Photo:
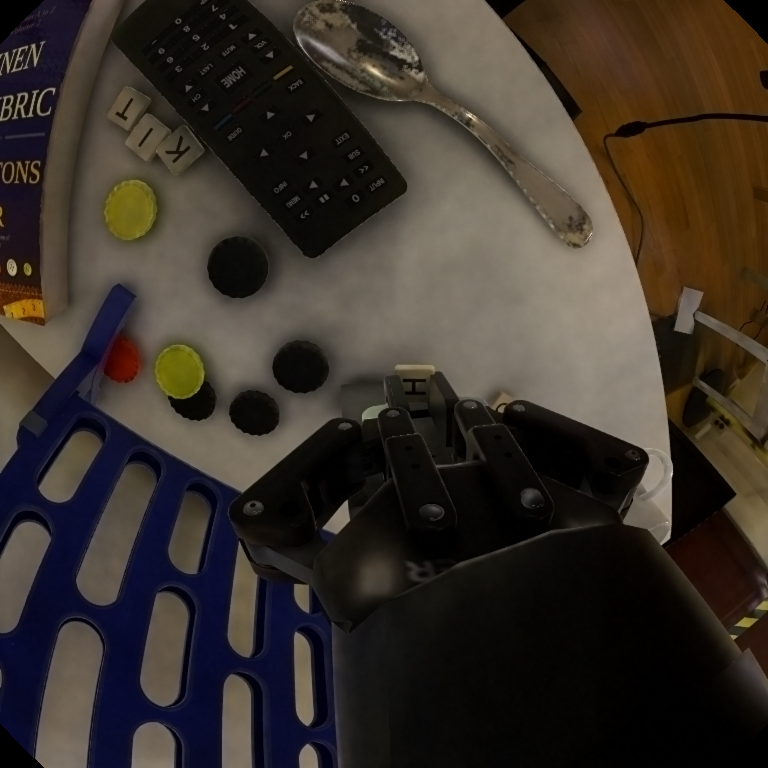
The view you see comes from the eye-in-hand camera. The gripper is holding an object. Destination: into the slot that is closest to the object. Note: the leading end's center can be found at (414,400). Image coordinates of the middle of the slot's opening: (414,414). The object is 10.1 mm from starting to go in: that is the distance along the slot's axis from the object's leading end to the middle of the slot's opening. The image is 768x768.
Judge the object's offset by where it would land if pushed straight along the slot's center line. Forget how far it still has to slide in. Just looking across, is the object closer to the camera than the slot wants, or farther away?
closer

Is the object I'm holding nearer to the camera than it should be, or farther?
It's nearer than it should be.

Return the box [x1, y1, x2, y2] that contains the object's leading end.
[395, 397, 433, 403]

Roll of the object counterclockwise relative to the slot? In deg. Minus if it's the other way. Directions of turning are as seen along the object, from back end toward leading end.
-12

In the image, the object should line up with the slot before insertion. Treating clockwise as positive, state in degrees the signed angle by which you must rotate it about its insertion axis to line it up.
-12°

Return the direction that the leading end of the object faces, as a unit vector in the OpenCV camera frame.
[0.03, 0.87, 0.49]

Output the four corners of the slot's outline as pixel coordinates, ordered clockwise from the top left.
(394,412), (432,408), (435,416), (396,420)

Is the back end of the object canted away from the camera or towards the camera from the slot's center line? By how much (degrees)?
3° away

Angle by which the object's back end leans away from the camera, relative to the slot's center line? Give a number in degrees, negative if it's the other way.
3

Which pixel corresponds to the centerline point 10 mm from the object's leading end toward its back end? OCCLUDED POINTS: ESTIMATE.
(414,383)

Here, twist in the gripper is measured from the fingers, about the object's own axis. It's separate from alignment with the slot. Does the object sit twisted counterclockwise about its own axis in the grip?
No

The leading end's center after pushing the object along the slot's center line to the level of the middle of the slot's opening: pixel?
(413,416)

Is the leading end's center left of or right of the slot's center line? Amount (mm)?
0.7 mm left
